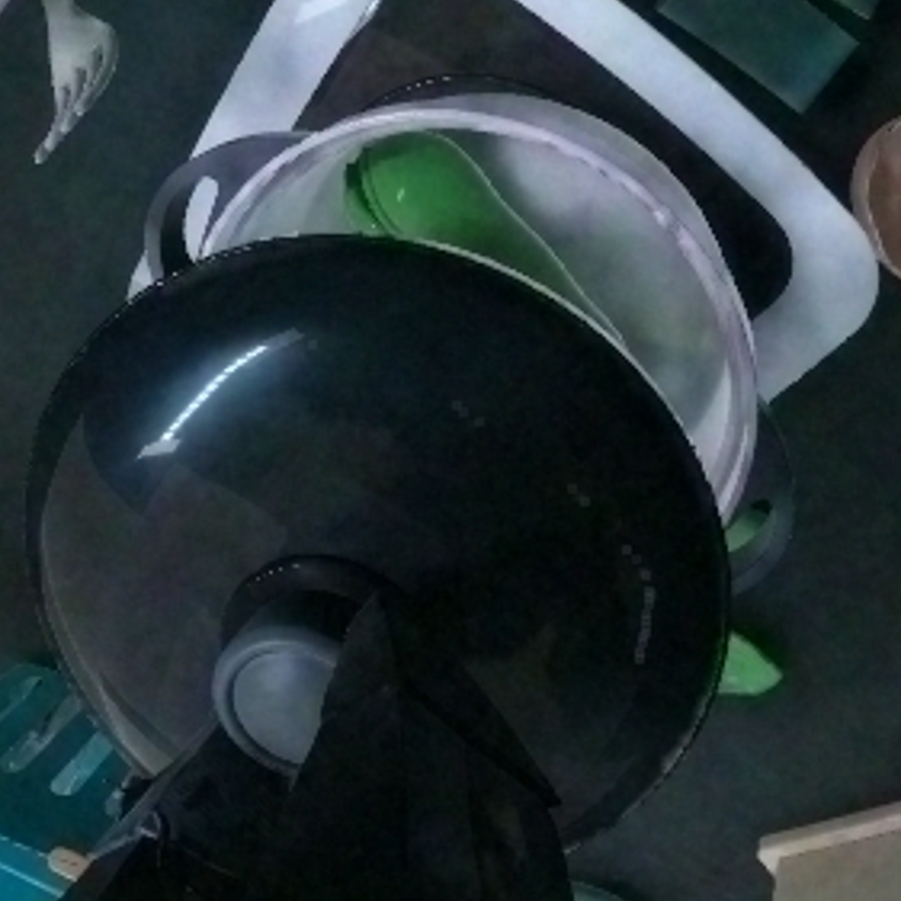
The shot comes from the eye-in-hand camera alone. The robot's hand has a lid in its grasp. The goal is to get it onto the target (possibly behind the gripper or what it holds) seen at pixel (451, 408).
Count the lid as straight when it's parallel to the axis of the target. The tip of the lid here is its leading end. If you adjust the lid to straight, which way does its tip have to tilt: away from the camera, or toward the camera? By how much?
Toward the camera, 14.5 degrees
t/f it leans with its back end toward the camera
true
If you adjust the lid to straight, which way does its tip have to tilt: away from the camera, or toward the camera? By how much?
Toward the camera, 14.5 degrees
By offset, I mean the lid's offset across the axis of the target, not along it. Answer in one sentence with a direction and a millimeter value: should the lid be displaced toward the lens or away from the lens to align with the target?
It should be displaced 9 mm toward the lens.
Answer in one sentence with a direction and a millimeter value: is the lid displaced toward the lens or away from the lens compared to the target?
It is displaced 9 mm away from the lens.
